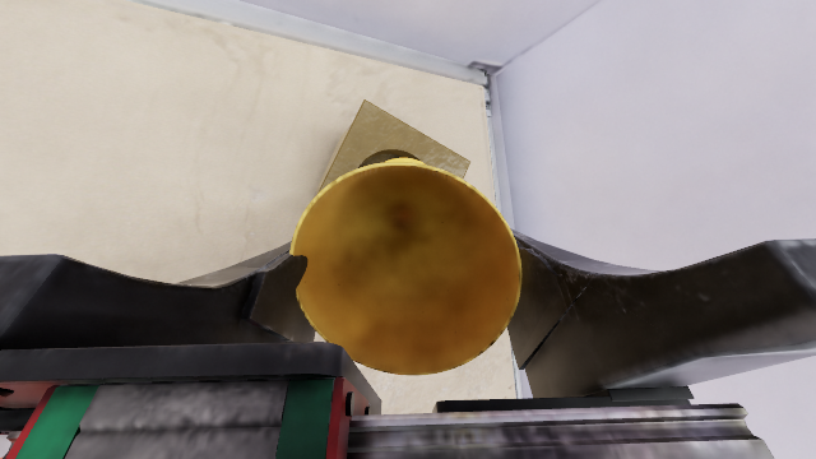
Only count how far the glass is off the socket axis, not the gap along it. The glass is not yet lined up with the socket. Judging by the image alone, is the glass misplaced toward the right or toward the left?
Toward the right
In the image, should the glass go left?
Yes
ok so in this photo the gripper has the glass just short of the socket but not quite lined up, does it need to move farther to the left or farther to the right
farther to the left
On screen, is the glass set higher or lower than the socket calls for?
lower
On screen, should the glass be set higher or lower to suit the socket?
higher
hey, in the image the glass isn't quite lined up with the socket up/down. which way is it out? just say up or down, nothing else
down
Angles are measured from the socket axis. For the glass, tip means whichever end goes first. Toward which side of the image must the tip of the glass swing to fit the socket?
Left
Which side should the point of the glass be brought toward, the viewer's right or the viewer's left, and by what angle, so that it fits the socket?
The viewer's left, 11°
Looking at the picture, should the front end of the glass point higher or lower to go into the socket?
lower
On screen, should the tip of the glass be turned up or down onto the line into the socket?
down
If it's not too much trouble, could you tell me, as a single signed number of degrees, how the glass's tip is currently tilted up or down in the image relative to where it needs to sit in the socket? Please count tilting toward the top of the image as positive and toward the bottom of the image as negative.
+11°
